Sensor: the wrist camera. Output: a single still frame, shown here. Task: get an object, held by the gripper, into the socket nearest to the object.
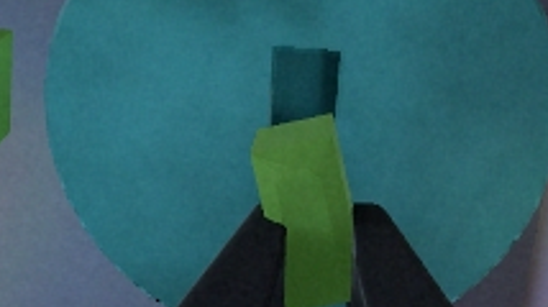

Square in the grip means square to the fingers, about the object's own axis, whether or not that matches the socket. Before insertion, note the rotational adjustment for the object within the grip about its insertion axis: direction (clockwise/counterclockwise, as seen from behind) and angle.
Clockwise, 15°

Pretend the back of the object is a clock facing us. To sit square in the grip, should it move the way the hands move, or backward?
It should move the way the hands move, 15°.

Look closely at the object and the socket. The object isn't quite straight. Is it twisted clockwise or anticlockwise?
anticlockwise

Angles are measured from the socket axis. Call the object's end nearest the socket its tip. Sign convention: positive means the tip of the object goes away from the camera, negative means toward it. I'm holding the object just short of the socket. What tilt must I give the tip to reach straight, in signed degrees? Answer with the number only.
-6

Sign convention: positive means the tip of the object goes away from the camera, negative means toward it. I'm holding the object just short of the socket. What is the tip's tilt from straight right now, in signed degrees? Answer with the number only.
6

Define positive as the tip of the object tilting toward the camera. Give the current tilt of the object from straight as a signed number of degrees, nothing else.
-6

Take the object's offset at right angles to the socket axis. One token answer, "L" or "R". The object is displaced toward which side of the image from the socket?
R

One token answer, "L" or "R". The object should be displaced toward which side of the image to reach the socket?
L
